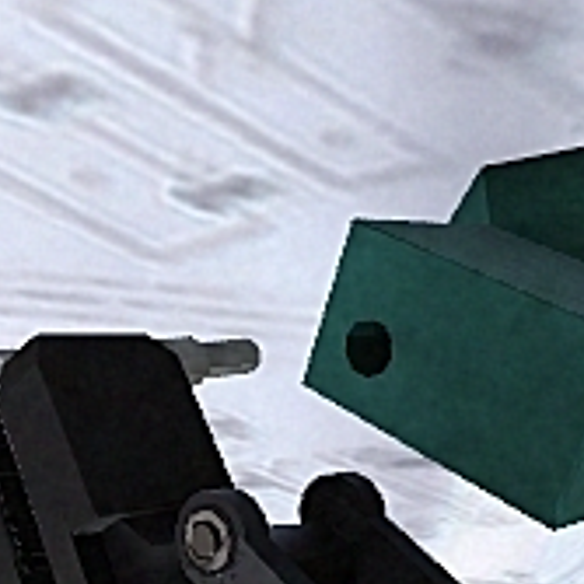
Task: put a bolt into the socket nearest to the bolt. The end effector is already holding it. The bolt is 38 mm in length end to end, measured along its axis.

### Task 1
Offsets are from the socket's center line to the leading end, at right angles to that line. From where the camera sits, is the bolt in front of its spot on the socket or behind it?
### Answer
behind
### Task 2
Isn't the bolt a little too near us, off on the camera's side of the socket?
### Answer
No
